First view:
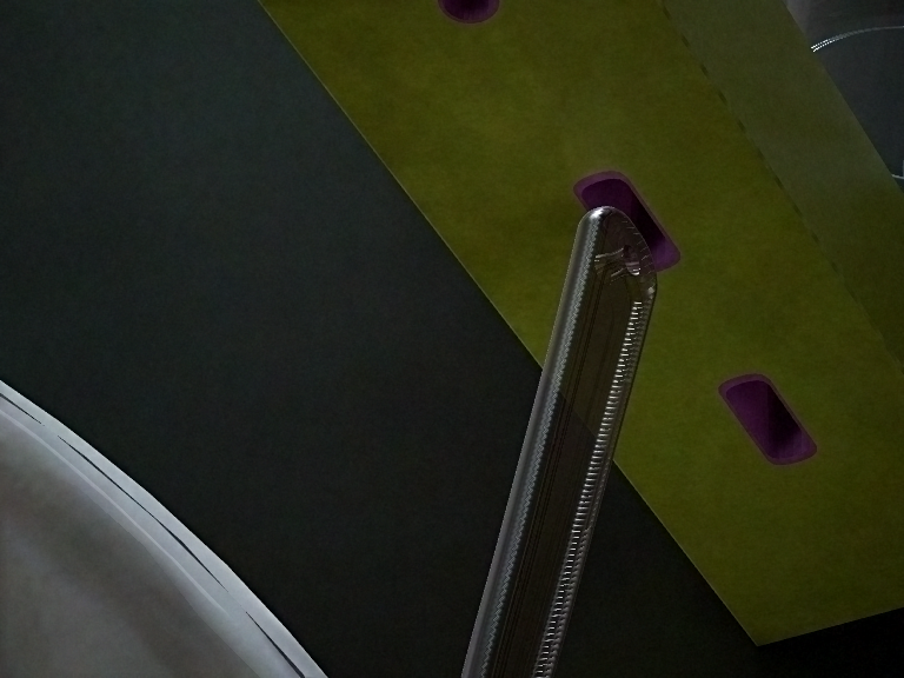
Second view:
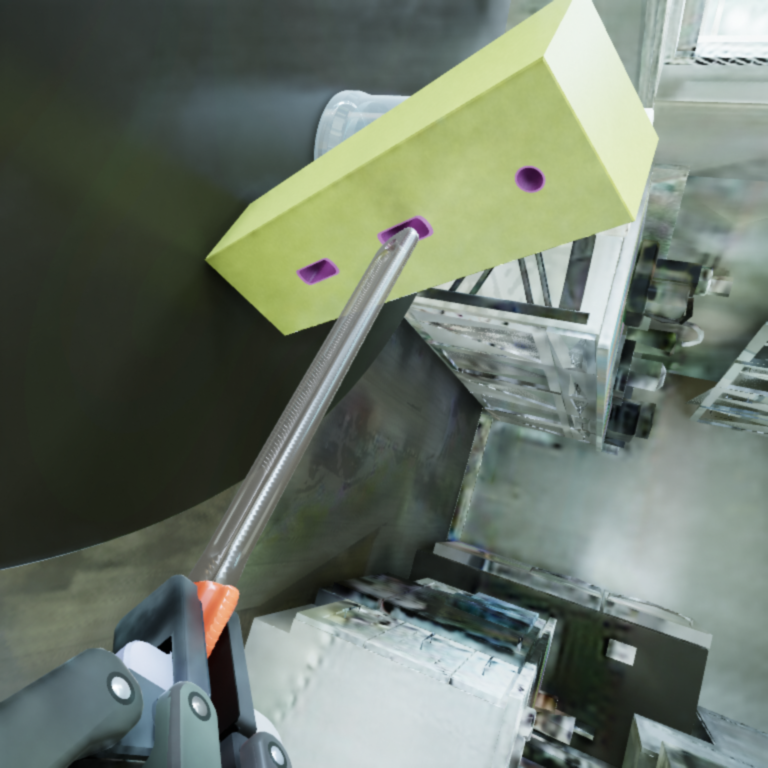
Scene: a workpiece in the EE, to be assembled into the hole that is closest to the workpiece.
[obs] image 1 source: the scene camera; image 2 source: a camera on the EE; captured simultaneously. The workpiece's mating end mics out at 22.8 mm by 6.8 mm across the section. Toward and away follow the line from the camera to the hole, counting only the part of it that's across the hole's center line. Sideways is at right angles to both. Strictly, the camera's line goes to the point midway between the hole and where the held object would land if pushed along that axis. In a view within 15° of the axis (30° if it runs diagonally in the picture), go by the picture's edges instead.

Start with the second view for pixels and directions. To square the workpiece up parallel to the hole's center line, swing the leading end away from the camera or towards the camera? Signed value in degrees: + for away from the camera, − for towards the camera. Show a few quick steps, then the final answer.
Leading end at [403, 236]
50 mm back along its center line: [363, 304]
If it were straight, that would be at [356, 316]
The difference has a component of 12.8 px towards the camera
At about 1.45 px/mm, that's 12.8 / 1.45 = 8.8 mm
Its back end leans asin(8.8 / 50) = 10° that way, so its leading end points away from the camera
Answer: -10
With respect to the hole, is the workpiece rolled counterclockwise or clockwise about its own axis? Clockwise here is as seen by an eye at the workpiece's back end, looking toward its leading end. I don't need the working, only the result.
Counterclockwise
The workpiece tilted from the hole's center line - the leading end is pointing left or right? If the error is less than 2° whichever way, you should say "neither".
neither
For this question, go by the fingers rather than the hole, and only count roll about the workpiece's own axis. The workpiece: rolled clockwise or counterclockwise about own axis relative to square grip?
Counterclockwise
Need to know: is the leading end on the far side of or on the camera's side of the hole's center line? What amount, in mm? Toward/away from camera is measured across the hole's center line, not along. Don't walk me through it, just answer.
0.5 mm to the camera's side
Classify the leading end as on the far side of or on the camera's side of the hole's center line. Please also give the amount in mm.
0.5 mm to the camera's side
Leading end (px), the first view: [625, 229]
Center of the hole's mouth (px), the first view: [627, 223]
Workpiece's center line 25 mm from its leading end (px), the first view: [603, 313]
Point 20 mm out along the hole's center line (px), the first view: [625, 298]
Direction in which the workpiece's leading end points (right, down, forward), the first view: [0.20, -0.66, 0.72]
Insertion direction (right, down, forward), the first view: [0.06, -0.74, 0.66]
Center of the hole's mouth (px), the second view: [404, 234]
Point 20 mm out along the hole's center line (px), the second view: [387, 263]
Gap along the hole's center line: 2.1 mm
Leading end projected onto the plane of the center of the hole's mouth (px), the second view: [405, 233]
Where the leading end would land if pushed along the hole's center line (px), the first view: [625, 222]
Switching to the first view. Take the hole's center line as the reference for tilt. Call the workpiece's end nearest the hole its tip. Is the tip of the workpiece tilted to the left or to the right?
The tip is tilted to the right.
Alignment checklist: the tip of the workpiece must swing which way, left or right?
left
